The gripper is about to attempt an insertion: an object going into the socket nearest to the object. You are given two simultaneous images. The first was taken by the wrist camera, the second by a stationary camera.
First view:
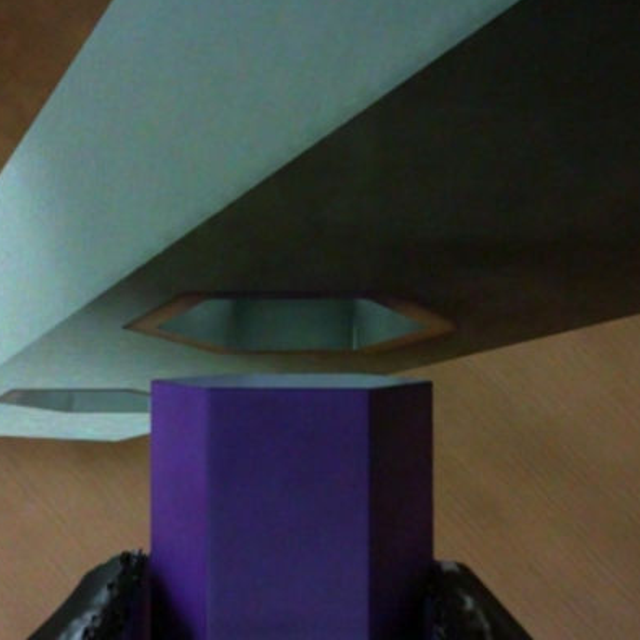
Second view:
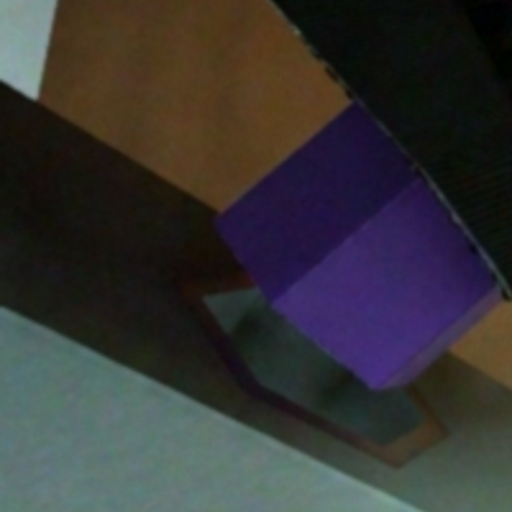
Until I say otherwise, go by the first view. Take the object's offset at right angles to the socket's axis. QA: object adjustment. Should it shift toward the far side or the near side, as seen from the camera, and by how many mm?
Far side, 6.3 mm
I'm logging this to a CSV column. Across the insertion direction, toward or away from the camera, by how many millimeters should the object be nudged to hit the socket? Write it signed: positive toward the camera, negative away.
-6.3
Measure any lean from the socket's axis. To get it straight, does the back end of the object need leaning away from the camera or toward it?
Toward the camera
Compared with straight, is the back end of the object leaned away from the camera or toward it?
Away from the camera
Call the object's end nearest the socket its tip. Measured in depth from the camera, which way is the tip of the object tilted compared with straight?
Toward the camera
